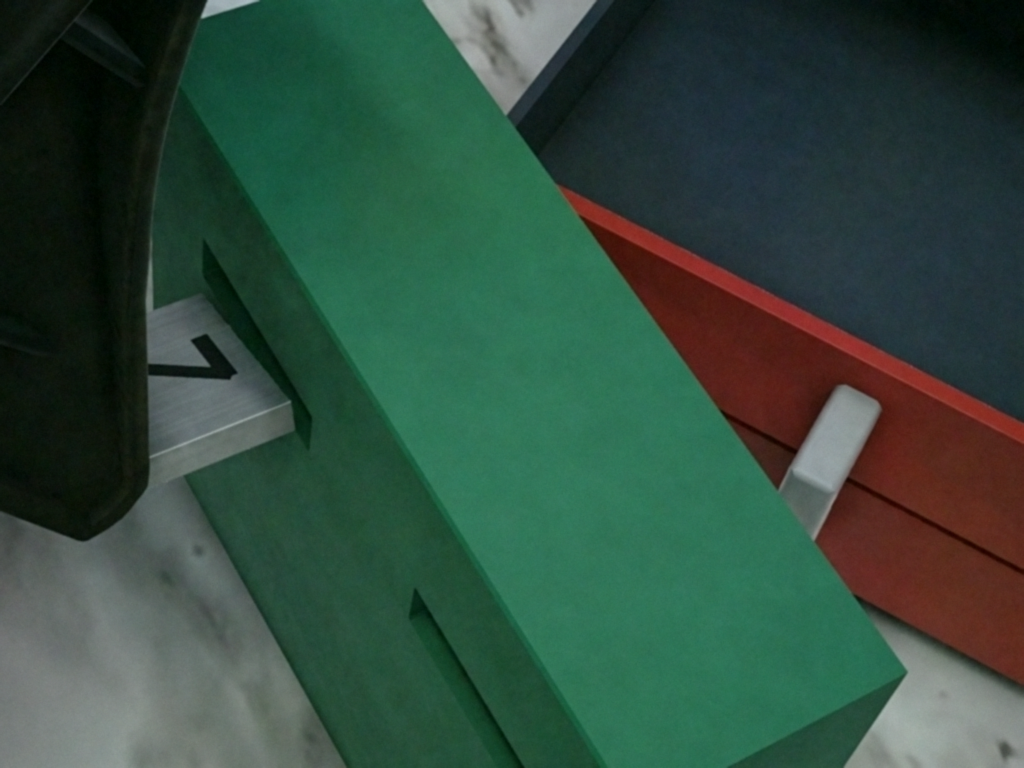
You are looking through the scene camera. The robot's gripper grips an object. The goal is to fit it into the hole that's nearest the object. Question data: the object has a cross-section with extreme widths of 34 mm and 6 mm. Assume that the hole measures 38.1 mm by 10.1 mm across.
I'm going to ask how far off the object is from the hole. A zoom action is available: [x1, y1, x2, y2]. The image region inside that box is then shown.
[60, 140, 540, 620]
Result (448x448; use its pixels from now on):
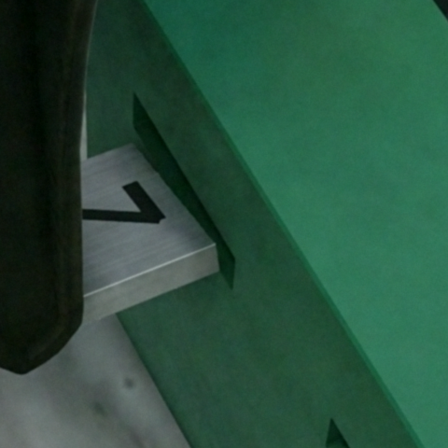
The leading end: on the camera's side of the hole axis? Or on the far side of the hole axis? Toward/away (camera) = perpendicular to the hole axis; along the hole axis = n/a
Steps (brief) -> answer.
Leading end at (175, 204), hole at (182, 189)
Gap along the axis ≈ 0.5 mm
Pushed straight in, it lands at (178, 203)
Its miss has a component of 8.9 px away from the camera
Scale that way ≈ 1.62 px/mm
Offset = 8.9 / 1.62 = 5.5 mm
Answer: far side
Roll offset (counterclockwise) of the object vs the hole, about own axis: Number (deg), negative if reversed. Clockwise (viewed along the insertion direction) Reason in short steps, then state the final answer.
Across its leading end, its midline runs from (173, 190) to (177, 218)
Matched to the hole, that would run from (175, 194) to (175, 214)
So it's rolled about 19° counterclockwise
Answer: 19
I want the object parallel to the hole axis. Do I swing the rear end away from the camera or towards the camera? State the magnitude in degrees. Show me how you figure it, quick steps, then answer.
If it were straight, the object would be seen about 74° from end-on
It's seen about 75° from end-on
Its rear end leans 75 - 74 = 1° away from the camera, so its leading end points towards the camera
Answer: 1° towards
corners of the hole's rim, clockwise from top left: (133, 89), (235, 259), (232, 292), (132, 125)
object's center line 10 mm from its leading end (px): (121, 225)
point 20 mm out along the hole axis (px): (72, 231)
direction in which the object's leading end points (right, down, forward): [0.86, -0.35, 0.37]
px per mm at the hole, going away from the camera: 1.6
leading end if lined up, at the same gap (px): (179, 190)
